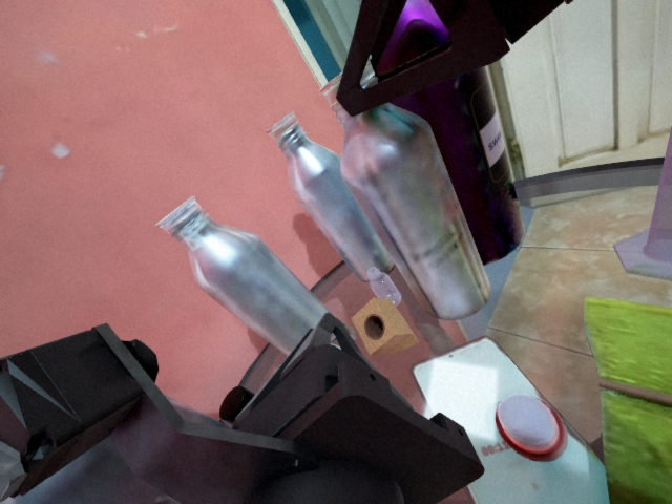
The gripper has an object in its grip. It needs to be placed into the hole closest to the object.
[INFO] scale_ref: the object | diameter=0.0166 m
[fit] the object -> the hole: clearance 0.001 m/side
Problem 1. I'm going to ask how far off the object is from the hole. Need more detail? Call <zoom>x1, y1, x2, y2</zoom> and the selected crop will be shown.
<zoom>290, 280, 400, 390</zoom>
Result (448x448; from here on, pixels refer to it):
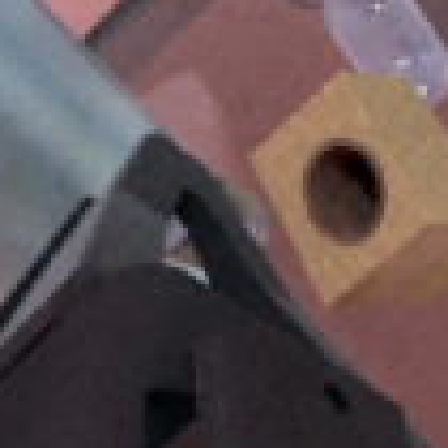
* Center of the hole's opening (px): [343, 190]
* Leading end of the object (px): [233, 232]
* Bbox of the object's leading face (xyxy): [200, 188, 268, 277]
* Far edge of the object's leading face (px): [200, 232]
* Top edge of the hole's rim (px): [338, 145]
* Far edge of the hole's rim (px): [308, 192]
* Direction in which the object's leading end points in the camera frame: [0.62, 0.43, 0.65]
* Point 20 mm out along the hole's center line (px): [286, 192]
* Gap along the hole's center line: 35.4 mm
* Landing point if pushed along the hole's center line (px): [340, 224]
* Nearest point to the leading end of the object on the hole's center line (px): [237, 194]
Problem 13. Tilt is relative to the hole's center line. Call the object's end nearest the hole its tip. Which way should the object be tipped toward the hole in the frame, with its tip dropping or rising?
rising
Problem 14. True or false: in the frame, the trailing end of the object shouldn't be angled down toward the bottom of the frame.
False
